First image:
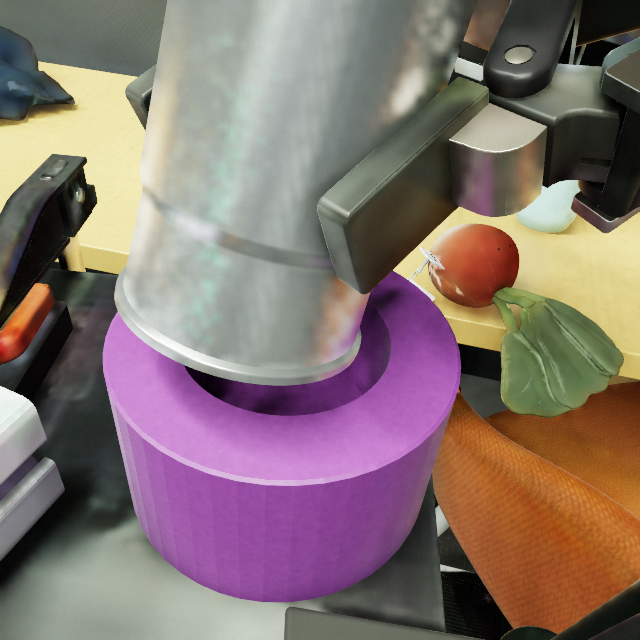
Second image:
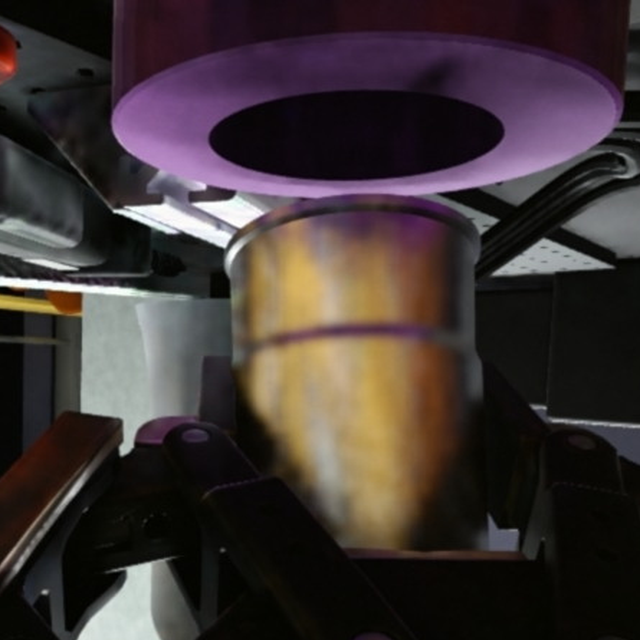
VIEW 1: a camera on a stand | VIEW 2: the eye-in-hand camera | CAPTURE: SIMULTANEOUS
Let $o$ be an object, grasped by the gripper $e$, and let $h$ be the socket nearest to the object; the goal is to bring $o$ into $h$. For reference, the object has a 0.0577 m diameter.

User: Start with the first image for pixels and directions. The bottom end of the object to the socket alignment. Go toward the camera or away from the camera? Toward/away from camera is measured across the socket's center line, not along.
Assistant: away
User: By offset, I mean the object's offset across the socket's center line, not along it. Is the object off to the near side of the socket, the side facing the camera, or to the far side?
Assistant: near
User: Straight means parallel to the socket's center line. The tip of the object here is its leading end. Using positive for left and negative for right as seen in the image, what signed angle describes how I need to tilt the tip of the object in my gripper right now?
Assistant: -13°
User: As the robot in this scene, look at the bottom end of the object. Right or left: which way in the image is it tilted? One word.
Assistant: left
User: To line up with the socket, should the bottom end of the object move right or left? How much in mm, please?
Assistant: right, 11.2 mm
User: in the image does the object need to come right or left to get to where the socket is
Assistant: right
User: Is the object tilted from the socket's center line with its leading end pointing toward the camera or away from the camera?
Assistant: toward
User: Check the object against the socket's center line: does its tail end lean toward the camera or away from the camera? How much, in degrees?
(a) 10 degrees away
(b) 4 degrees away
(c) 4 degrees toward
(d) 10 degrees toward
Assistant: a
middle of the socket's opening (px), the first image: [286, 335]
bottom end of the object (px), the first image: [242, 310]
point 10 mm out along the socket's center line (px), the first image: [287, 307]
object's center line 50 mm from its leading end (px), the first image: [299, 95]
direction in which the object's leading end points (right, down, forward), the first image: [-0.28, 0.84, 0.46]
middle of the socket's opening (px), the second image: [351, 144]
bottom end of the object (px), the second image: [348, 257]
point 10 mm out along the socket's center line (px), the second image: [348, 194]
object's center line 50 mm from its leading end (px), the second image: [353, 471]
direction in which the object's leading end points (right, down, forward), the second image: [0.02, -0.98, 0.22]
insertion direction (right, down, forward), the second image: [0.03, -1.00, -0.07]
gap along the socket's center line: 20.3 mm
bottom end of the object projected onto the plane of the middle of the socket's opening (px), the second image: [352, 168]
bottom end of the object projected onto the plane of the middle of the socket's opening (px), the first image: [243, 371]
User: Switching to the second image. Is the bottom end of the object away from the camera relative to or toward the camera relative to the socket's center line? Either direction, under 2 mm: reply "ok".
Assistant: away
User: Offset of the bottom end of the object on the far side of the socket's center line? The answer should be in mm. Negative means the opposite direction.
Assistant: 18.1
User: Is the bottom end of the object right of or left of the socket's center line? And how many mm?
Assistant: right, 0.5 mm
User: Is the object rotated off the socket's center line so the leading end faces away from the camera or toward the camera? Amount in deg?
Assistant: away, 16 degrees
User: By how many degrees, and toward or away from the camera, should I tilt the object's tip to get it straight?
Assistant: 16 degrees, toward the camera.
